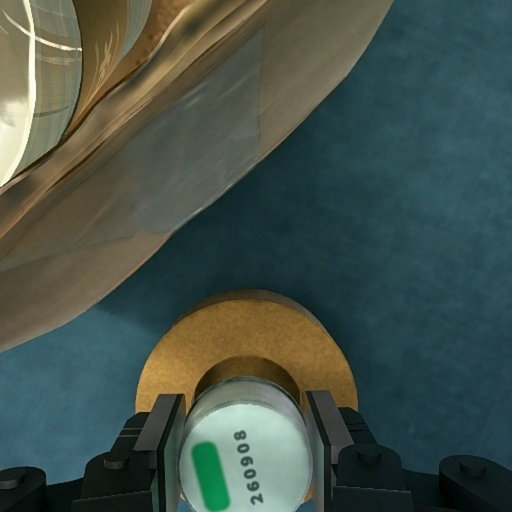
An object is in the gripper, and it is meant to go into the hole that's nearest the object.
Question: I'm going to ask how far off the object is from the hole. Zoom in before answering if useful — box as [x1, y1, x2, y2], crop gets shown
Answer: [110, 250, 370, 510]
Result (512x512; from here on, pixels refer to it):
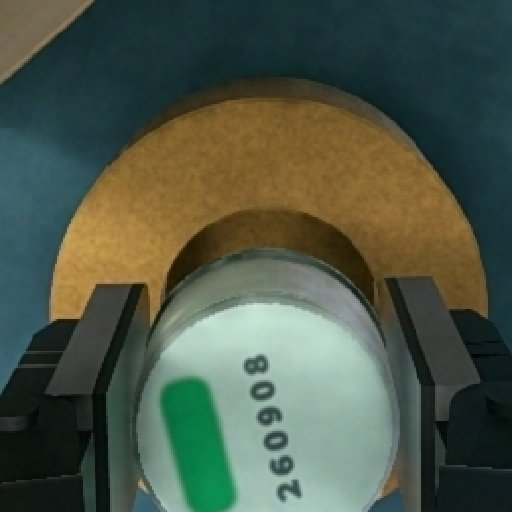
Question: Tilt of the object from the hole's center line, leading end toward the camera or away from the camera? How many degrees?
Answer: Away, 1°
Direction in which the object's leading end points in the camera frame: [-0.01, -0.04, 1.00]
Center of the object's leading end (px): (266, 368)
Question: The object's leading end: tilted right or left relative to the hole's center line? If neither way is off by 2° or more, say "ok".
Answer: ok
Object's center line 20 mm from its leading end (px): (264, 430)
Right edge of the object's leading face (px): (388, 370)
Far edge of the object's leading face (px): (263, 489)
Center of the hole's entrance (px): (269, 316)
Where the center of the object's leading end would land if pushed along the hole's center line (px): (267, 299)
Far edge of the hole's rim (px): (267, 425)
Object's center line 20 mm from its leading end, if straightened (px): (264, 431)
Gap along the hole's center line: 30.3 mm
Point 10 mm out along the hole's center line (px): (269, 337)
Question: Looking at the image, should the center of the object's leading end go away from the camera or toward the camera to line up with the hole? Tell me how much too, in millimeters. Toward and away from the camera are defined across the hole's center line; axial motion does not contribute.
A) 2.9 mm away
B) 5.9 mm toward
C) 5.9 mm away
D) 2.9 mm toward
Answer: A
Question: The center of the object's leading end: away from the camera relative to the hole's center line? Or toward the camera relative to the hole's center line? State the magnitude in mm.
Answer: Toward, 2.9 mm
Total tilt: 1°
